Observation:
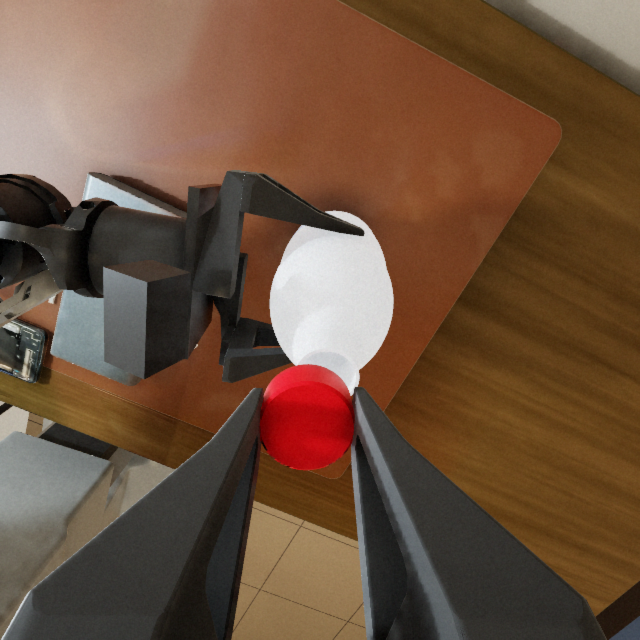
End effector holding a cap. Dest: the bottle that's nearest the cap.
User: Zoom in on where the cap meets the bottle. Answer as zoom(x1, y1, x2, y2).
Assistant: zoom(220, 290, 410, 480)
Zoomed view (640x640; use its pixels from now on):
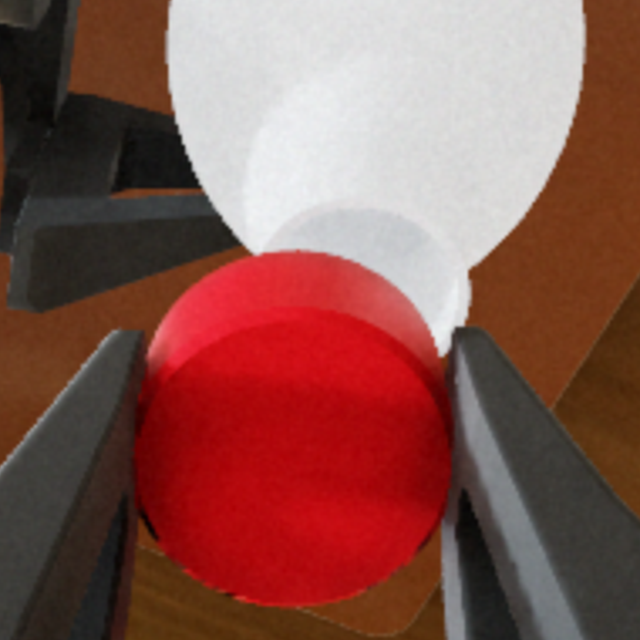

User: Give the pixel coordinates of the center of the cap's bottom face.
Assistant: (294, 390)

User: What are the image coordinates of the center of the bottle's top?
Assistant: (360, 295)

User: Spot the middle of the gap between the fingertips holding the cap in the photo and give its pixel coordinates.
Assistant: (295, 377)

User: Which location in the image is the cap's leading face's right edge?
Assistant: (442, 401)

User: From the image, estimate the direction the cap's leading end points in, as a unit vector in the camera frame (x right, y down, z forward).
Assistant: [-0.03, -0.23, 0.97]

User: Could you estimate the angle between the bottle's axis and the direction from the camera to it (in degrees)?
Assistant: 30 degrees

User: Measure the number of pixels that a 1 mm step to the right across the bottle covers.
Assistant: 8.9

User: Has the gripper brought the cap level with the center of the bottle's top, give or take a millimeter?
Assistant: no

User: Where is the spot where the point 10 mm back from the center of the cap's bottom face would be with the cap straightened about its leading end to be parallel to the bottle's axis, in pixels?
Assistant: (285, 450)

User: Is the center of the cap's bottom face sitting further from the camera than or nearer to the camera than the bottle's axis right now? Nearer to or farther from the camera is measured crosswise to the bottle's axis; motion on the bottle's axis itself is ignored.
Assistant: further

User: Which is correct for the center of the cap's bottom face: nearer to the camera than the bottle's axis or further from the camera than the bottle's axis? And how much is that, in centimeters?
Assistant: further, 0.40 cm

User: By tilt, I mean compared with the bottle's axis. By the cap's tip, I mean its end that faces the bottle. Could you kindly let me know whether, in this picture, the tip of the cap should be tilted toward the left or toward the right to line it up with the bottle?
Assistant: The tip should be tilted toward the right.

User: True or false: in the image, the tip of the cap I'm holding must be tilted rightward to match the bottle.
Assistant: True

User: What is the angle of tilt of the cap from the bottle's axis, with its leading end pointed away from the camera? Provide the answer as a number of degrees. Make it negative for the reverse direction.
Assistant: 8

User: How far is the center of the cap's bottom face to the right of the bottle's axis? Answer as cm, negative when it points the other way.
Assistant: -0.61
